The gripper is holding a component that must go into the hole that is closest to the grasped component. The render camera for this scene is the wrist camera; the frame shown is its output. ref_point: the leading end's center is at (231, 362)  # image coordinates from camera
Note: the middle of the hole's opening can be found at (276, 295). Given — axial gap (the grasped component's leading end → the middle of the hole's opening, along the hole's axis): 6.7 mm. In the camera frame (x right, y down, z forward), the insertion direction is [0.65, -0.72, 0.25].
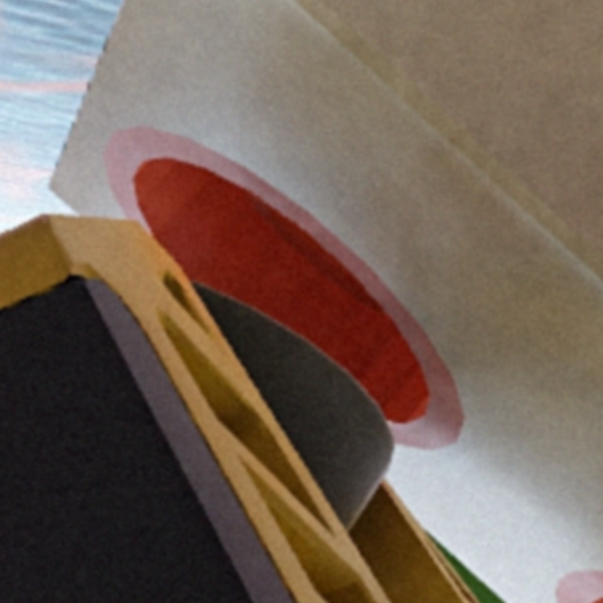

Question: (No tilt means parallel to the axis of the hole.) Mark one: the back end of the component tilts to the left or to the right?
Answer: right
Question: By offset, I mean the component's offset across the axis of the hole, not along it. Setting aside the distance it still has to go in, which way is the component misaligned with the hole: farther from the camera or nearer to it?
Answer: Nearer
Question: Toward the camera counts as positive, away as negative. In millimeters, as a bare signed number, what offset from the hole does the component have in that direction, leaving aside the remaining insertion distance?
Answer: 2.8
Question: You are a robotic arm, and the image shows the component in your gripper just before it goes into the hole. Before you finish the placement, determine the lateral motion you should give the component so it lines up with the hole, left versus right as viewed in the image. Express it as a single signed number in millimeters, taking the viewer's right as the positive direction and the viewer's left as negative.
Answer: -0.8 mm
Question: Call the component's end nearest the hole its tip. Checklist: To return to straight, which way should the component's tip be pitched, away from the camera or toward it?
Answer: The tip should be pitched 3.2° toward the camera.
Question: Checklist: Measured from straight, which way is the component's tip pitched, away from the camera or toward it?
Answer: The tip is pitched 3.2° away from the camera.
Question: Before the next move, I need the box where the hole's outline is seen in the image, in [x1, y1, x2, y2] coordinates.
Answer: [132, 158, 428, 422]
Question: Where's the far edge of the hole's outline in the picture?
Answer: (240, 335)
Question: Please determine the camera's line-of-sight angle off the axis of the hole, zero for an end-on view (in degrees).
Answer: 71.5°
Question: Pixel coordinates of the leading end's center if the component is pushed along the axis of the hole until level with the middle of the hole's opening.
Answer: (292, 292)
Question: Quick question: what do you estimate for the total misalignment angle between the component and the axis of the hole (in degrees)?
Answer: 12.4°
